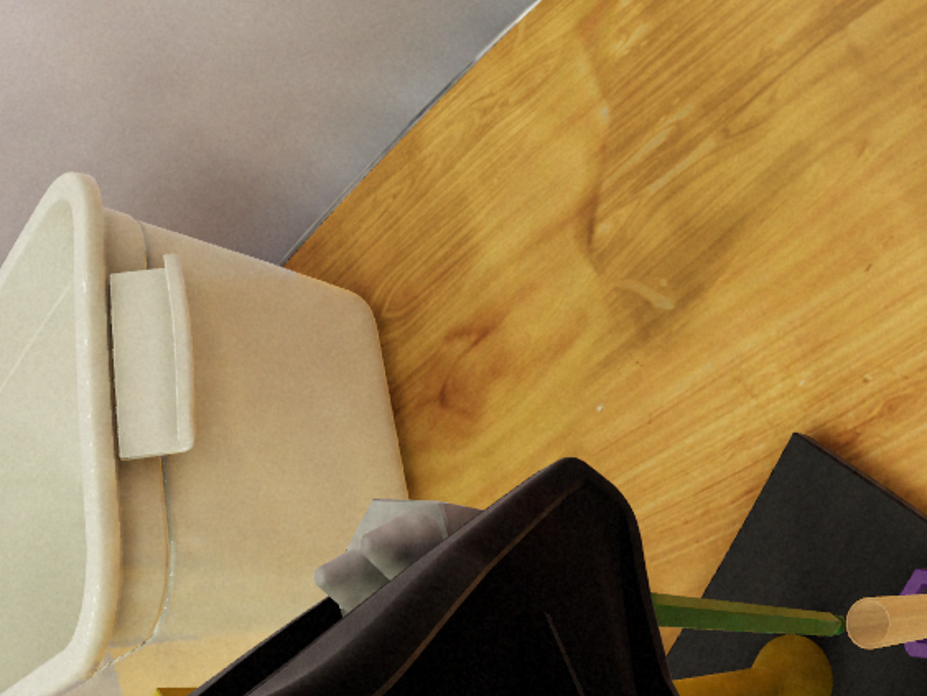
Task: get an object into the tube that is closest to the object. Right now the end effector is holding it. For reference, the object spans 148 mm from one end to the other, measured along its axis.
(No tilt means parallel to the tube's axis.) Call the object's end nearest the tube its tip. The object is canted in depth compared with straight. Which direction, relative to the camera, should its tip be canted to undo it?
Toward the camera
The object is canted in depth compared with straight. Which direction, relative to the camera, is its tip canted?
Away from the camera
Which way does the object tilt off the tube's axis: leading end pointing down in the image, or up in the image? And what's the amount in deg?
4° down
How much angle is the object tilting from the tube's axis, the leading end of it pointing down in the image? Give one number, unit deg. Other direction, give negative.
4
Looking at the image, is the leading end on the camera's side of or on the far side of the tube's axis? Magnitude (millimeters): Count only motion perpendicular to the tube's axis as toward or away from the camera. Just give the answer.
1.6 mm to the far side
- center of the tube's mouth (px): [868, 623]
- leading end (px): [839, 625]
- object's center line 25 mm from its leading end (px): [800, 621]
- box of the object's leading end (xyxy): [830, 615, 847, 634]
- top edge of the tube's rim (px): [866, 601]
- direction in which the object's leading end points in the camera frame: [0.67, 0.11, 0.73]
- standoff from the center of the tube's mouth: 14.5 mm
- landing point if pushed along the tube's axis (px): [862, 622]
